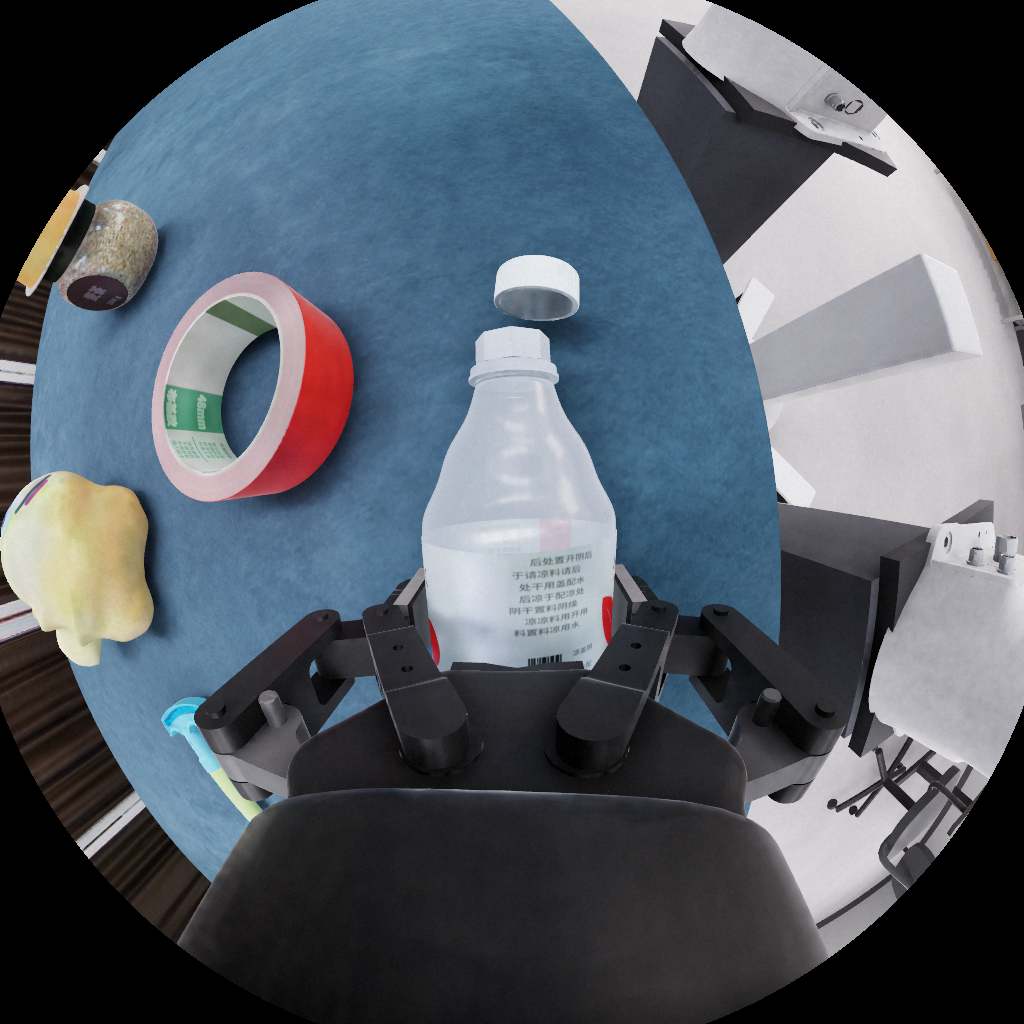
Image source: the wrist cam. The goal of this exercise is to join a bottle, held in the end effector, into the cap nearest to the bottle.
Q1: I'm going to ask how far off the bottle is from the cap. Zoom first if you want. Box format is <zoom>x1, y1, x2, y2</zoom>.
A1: <zoom>330, 240, 670, 580</zoom>
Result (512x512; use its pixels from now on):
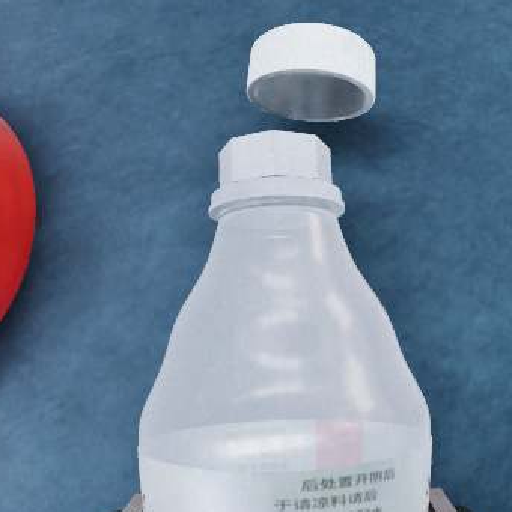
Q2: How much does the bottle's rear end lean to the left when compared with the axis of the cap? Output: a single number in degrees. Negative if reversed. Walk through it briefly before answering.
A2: Leading end at (274, 149)
50 mm back along its center line: (281, 356)
If it were straight, that would be at (259, 355)
The difference has a component of 22.3 px to the right
At about 4.31 px/mm, that's 22.3 / 4.31 = 5.2 mm
Its rear end leans asin(5.2 / 50) = 6° that way, so its leading end points to the left
Final answer: -6
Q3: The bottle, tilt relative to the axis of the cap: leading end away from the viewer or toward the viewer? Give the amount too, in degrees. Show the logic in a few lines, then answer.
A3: If it were straight, the bottle would be seen about 70° from end-on
It's seen about 70° from end-on
Its rear end leans 70 - 70 = 0°
Final answer: 0°
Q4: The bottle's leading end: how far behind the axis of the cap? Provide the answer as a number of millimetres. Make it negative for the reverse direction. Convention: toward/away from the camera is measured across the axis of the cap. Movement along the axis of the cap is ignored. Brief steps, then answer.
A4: Leading end at (274, 149), cap at (310, 97)
Gap along the axis ≈ 15.4 mm
Pushed straight in, it lands at (279, 93)
Its miss has a component of 1.6 px toward the viewer
Scale that way ≈ 1.67 px/mm
Offset = 1.6 / 1.67 = 1.0 mm
Final answer: -1.0
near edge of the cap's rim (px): (314, 72)
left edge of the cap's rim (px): (254, 93)
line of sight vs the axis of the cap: 65°
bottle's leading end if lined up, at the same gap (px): (306, 153)
